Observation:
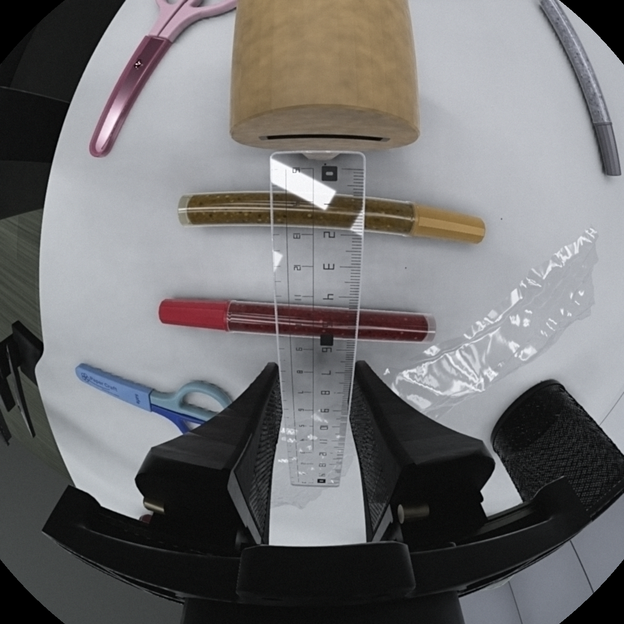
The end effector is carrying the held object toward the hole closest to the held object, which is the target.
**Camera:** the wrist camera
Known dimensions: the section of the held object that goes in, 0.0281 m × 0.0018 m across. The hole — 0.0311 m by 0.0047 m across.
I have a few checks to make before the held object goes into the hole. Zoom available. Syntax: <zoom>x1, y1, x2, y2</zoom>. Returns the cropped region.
<zoom>210, 70, 550, 410</zoom>
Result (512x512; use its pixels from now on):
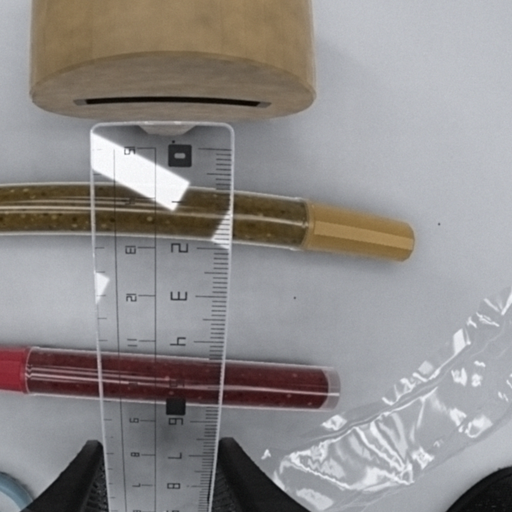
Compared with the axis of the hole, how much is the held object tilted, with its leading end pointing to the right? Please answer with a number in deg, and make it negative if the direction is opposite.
0.3
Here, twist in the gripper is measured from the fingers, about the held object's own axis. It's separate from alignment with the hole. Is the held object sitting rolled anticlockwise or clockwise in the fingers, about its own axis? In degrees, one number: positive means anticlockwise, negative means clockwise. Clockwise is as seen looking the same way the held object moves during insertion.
2.9
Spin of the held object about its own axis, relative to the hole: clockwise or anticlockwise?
Anticlockwise
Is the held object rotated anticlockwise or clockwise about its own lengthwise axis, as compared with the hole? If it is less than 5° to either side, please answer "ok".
ok
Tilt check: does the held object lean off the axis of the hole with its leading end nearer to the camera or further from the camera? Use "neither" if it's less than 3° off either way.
neither
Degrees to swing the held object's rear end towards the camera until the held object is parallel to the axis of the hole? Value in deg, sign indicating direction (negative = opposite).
0.9
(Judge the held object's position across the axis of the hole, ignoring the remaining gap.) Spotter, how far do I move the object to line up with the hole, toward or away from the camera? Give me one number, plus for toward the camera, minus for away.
+7 mm
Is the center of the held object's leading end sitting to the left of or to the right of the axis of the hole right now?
Left
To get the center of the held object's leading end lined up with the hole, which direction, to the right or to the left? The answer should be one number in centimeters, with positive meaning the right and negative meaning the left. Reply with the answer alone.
0.2
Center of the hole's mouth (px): [172, 99]
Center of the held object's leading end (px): [161, 121]
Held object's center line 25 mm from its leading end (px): [161, 244]
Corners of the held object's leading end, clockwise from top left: [91, 123], [232, 123], [231, 124], [92, 124]
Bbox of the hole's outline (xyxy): [83, 99, 262, 106]
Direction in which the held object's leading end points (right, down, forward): [0.00, -0.91, -0.41]
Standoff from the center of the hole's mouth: 0.3 cm
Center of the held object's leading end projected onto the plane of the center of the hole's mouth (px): [161, 107]
